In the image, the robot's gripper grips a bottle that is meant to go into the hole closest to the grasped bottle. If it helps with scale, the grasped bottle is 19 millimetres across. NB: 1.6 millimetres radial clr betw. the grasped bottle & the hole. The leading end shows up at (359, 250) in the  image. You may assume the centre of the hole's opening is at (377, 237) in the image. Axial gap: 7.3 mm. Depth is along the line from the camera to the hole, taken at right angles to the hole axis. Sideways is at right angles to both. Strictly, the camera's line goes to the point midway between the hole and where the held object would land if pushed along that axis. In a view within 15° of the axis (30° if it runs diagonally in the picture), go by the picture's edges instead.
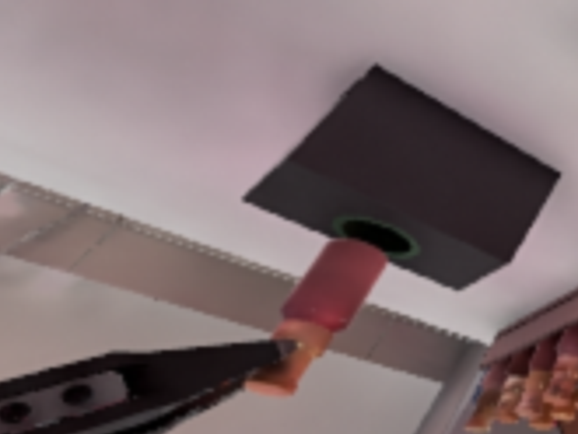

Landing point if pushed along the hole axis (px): (370, 235)
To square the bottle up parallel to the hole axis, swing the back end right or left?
Left
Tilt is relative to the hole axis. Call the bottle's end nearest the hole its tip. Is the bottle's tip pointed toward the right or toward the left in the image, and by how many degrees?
Toward the left, 2.6°
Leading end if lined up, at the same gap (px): (366, 252)
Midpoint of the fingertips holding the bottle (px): (295, 349)
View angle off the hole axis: 63.9°
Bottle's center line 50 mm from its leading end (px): (279, 368)
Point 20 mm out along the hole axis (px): (345, 279)
